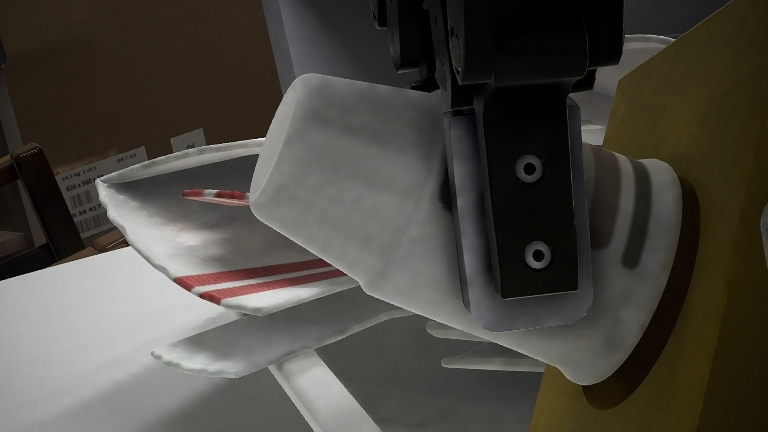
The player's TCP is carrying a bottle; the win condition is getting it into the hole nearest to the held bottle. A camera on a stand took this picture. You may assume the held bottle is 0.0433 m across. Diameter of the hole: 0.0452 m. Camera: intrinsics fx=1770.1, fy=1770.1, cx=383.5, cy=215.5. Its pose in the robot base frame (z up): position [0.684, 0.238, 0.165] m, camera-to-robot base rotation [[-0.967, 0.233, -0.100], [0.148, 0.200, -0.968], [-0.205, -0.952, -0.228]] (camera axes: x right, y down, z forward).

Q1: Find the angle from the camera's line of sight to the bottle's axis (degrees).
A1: 69.9°
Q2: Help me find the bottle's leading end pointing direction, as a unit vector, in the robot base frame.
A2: [-0.83, 0.00, -0.56]
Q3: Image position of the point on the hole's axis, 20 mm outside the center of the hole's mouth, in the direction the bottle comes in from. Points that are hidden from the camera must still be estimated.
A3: [539, 255]
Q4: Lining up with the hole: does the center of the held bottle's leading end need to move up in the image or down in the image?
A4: down
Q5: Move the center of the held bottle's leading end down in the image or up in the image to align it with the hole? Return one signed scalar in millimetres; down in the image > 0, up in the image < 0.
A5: +2.3
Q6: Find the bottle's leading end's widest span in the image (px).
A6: 237 px
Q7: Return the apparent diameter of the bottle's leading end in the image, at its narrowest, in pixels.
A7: 82 px
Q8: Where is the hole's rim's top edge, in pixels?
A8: [680, 176]
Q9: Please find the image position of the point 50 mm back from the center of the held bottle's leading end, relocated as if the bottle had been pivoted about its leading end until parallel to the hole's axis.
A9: [373, 180]
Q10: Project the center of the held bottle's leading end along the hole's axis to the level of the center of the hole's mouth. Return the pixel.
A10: [641, 280]
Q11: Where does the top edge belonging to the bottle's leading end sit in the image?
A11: [666, 163]
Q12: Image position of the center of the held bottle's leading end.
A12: [624, 274]
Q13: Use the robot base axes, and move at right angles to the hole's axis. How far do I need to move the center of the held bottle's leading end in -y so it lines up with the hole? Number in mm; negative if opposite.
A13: -0.6
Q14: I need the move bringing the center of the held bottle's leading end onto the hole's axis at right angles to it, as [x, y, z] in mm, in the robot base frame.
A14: [1.2, 0.6, -1.8]
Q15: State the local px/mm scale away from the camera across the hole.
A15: 2.0
